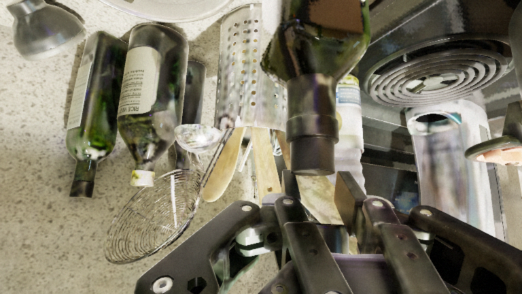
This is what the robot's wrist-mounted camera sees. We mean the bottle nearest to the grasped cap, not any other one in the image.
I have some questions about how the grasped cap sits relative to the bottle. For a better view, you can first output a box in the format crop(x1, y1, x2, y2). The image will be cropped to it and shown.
crop(270, 130, 380, 240)
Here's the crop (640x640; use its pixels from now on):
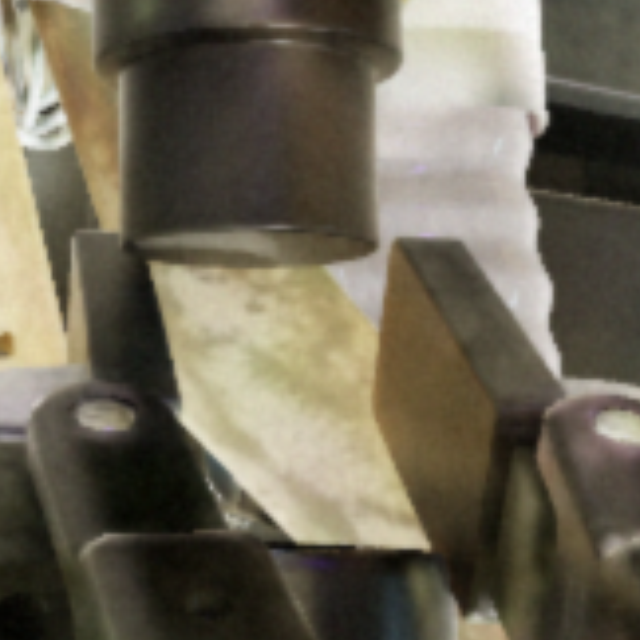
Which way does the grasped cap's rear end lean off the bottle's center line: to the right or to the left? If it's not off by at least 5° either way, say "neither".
neither
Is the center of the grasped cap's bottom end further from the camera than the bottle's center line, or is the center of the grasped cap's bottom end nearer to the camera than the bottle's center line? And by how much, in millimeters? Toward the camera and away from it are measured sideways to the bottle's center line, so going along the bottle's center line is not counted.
Unclear from this view: somewhere between 3.0 mm nearer and 8.0 mm further. A closer look or another angle would help.
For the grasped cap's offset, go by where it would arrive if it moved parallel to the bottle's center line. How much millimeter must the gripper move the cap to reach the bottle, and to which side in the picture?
3.0 mm to the left
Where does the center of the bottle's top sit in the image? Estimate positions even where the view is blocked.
(248, 251)
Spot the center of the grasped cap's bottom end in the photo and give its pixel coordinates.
(286, 545)
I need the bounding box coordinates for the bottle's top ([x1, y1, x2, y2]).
[121, 230, 380, 269]
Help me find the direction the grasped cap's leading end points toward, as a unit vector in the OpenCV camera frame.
[0.03, -0.97, 0.24]
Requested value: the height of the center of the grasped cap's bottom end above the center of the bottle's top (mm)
27.2 mm
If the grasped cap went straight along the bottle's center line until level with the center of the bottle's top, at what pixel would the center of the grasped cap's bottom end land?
(279, 258)
